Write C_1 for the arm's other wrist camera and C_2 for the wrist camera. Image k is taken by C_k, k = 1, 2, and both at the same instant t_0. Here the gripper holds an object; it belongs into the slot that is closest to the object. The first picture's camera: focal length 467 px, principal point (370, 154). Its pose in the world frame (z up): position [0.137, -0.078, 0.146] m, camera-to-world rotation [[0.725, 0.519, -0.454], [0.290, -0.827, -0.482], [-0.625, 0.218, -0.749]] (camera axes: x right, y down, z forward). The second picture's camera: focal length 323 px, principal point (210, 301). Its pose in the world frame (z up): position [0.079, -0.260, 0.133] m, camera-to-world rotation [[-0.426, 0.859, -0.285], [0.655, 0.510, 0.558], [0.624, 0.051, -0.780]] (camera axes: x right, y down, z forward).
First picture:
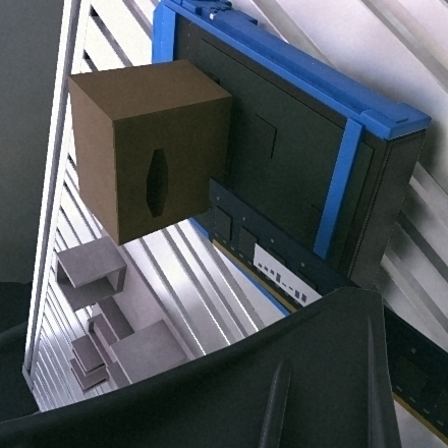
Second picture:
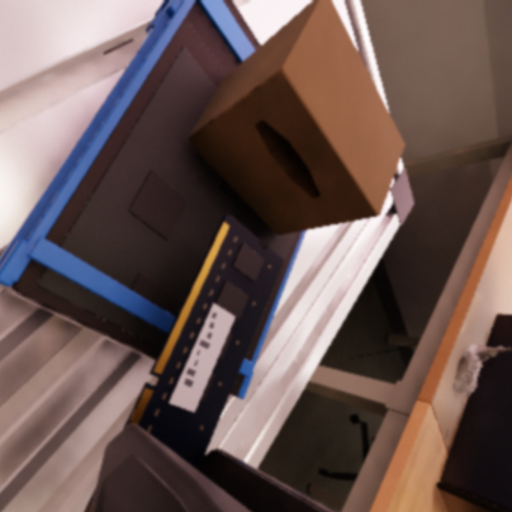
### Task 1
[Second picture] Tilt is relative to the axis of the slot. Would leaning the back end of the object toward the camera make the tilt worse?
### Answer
No

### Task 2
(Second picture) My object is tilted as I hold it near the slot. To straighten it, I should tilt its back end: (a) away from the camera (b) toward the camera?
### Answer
b

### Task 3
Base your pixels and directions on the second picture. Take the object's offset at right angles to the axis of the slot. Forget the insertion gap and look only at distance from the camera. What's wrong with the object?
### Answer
Too far from the camera.

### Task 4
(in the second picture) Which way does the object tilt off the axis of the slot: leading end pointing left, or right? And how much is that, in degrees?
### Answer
2 deg left

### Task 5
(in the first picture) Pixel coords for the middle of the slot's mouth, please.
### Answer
(157, 184)

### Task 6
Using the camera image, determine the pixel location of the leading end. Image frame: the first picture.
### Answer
(210, 208)

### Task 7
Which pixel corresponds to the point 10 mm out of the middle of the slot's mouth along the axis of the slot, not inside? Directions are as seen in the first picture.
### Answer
(170, 198)

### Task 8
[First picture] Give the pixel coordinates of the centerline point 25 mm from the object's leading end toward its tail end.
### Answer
(253, 243)

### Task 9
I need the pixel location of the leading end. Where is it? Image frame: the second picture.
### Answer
(256, 238)

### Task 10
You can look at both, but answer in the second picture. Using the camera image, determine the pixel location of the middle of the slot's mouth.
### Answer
(290, 162)

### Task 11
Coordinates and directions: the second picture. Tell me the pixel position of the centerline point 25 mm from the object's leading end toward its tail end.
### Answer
(228, 303)

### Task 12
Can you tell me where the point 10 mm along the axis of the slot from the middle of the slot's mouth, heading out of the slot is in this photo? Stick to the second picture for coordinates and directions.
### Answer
(280, 184)

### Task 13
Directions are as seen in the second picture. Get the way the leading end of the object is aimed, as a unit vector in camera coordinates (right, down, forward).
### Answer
[0.40, -0.89, 0.21]

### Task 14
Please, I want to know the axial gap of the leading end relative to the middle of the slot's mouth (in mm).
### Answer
28

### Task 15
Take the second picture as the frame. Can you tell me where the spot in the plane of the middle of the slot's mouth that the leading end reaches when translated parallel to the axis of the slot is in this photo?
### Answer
(285, 178)

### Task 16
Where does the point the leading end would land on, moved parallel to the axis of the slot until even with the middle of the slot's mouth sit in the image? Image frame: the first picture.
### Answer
(171, 170)
